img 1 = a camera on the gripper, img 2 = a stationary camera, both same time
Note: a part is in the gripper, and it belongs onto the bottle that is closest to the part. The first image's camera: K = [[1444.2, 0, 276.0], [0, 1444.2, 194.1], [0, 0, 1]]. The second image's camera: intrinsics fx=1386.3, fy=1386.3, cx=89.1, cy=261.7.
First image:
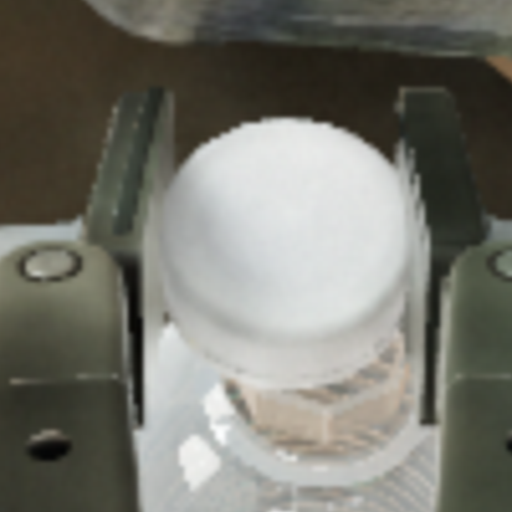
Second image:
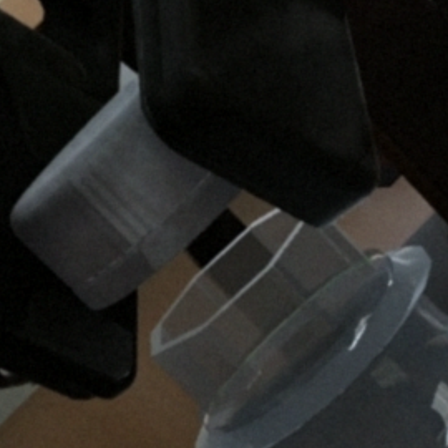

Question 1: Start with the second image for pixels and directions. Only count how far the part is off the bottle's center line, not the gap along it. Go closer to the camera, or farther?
Farther.

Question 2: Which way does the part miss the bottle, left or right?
right

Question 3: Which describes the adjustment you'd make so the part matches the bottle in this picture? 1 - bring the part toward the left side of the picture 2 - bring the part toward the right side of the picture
1

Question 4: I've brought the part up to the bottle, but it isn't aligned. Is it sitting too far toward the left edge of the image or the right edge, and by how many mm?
The right edge, 2.2 mm
